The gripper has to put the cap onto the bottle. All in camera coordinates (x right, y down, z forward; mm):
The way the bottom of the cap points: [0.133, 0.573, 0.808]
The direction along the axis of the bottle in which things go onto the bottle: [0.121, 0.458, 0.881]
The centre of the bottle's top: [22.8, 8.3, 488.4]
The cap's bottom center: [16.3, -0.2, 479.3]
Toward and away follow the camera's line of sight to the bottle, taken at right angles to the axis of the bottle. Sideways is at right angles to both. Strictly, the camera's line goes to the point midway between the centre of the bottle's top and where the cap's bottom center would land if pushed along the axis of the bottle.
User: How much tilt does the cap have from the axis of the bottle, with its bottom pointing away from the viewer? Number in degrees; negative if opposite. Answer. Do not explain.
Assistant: -8

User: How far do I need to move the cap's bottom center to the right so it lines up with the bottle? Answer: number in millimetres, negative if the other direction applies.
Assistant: 4.5

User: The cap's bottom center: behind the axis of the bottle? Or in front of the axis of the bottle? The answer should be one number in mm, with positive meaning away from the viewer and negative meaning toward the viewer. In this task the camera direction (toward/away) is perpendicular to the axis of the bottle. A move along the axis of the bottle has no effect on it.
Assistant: 4.1
